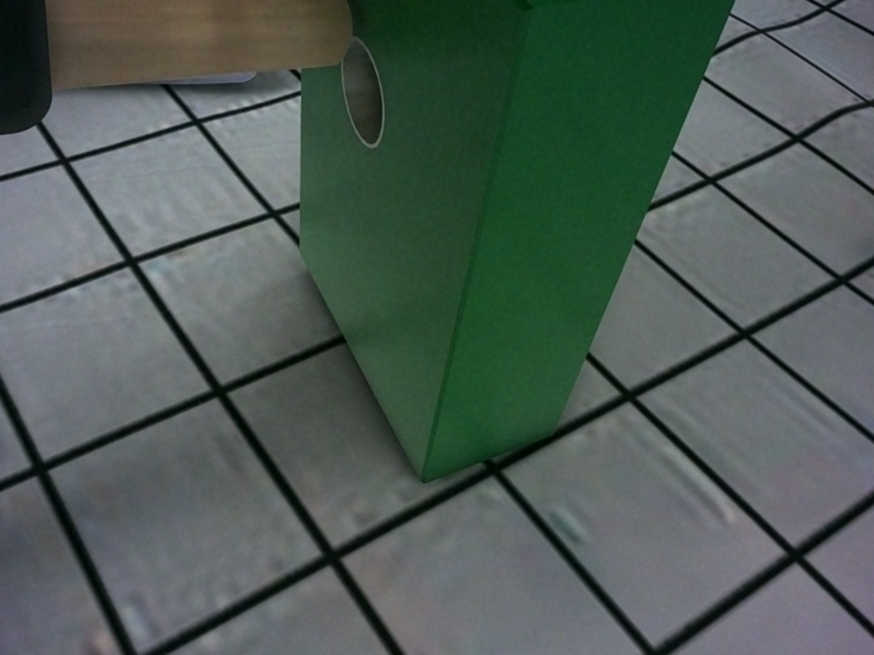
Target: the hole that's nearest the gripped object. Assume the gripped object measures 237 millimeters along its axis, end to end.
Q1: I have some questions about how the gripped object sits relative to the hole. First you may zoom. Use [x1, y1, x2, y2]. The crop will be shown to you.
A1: [0, 0, 500, 500]
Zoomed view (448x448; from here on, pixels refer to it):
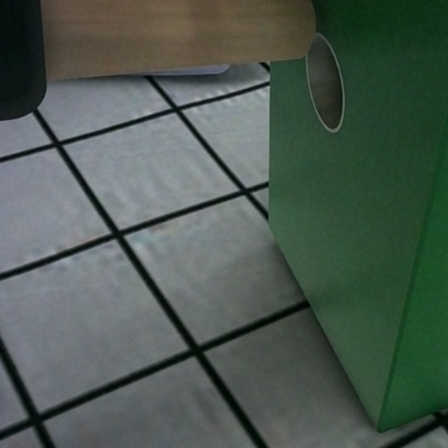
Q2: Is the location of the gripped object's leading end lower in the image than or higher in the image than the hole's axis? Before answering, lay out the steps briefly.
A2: Leading end at (301, 22), hole at (324, 83)
Gap along the axis ≈ 2.8 mm
Pushed straight in, it lands at (316, 20)
Its miss has a component of 63.8 px up in the image
Scale that way ≈ 5.69 px/mm
Offset = 63.8 / 5.69 = 11.2 mm
=> higher
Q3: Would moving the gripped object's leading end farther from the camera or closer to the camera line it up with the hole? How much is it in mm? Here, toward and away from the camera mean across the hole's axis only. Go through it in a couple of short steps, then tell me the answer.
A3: Leading end at (301, 22), hole at (324, 83)
Gap along the axis ≈ 2.8 mm
Pushed straight in, it lands at (316, 20)
Its miss has a component of 3.6 px closer to the camera
Scale that way ≈ 1.92 px/mm
Offset = 3.6 / 1.92 = 1.9 mm
=> farther, 1.9 mm
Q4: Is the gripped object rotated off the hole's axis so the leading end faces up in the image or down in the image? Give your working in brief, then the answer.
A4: Leading end at (301, 22)
30 mm back along its center line: (139, 27)
If it were straight, that would be at (133, 50)
The difference has a component of 20.1 px up in the image
At about 6.56 px/mm, that's 20.1 / 6.56 = 3.1 mm
Its rear end leans asin(3.1 / 30) = 6° that way, so its leading end points down in the image
=> down
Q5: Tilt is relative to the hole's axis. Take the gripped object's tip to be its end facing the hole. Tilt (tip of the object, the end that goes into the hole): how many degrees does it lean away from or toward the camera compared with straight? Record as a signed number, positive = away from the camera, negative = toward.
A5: 12°
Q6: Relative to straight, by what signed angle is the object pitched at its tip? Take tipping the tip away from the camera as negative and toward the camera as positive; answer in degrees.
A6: -12°
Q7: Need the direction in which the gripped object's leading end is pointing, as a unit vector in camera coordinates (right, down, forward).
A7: [0.80, -0.21, 0.56]
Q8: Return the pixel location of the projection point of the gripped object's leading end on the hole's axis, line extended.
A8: (310, 86)
